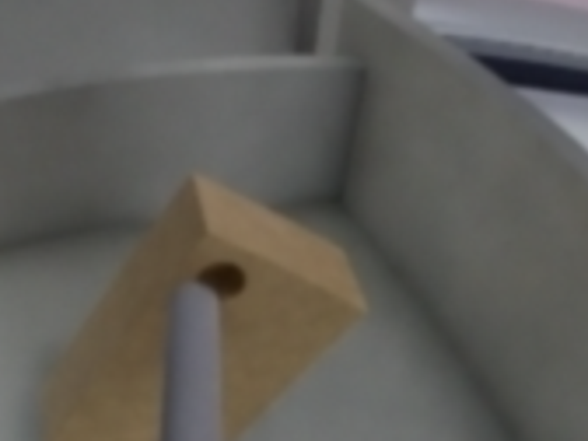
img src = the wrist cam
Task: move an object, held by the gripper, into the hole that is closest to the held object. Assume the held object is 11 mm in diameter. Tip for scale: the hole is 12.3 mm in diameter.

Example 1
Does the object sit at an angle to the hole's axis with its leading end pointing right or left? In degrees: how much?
6 degrees right

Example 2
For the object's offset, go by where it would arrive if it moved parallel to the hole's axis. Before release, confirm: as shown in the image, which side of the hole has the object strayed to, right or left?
Left

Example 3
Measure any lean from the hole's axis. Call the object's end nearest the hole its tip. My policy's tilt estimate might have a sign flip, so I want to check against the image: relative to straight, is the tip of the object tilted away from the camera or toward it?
The tip is tilted away from the camera.

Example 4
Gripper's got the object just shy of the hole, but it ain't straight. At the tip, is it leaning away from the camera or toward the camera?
Away

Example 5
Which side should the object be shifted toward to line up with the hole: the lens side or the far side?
the far side

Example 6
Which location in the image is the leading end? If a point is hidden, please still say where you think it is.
[193, 298]

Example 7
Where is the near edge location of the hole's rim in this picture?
[216, 262]

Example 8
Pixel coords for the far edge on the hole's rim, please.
[224, 300]

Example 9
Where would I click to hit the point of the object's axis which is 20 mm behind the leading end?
[192, 345]

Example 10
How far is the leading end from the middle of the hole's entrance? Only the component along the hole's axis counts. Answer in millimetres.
11 mm

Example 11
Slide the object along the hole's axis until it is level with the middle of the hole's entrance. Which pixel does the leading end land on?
[187, 271]
